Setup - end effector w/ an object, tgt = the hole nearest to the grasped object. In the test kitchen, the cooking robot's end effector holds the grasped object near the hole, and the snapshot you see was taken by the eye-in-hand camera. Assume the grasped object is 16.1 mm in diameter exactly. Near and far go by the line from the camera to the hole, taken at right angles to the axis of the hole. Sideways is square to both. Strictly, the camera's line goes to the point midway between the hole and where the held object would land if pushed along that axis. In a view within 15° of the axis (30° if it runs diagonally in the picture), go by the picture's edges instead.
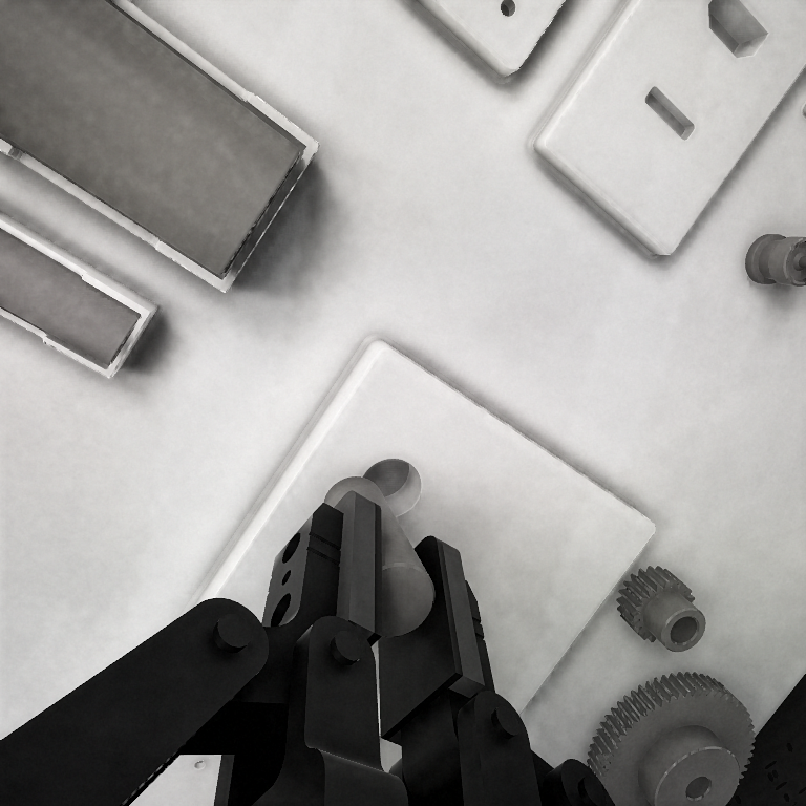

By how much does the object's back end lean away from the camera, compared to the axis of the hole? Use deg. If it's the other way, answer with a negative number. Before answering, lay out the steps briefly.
If it were straight, the object would be seen about 26° from end-on
It's seen about 25° from end-on
Its back end leans 26 - 25 = 1° towards the camera, so its leading end points away from the camera
=> -1
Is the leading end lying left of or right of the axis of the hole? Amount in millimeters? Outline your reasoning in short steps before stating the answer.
Leading end at (353, 504), hole at (390, 488)
Gap along the axis ≈ 0.5 mm
Pushed straight in, it lands at (353, 503)
Its miss has a component of 40.6 px left
Scale that way ≈ 3.76 px/mm
Offset = 40.6 / 3.76 = 10.8 mm
=> 10.8 mm left
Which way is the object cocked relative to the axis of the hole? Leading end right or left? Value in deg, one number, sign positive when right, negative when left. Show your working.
Leading end at (353, 504)
30 mm back along its center line: (376, 556)
If it were straight, that would be at (374, 560)
The difference has a component of 2.7 px right
At about 4.55 px/mm, that's 2.7 / 4.55 = 0.6 mm
Its back end leans asin(0.6 / 30) = 1° that way, so its leading end points left
=> -1
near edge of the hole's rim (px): (378, 462)
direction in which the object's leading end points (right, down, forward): [-0.24, -0.23, 0.94]
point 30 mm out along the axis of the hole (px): (419, 540)
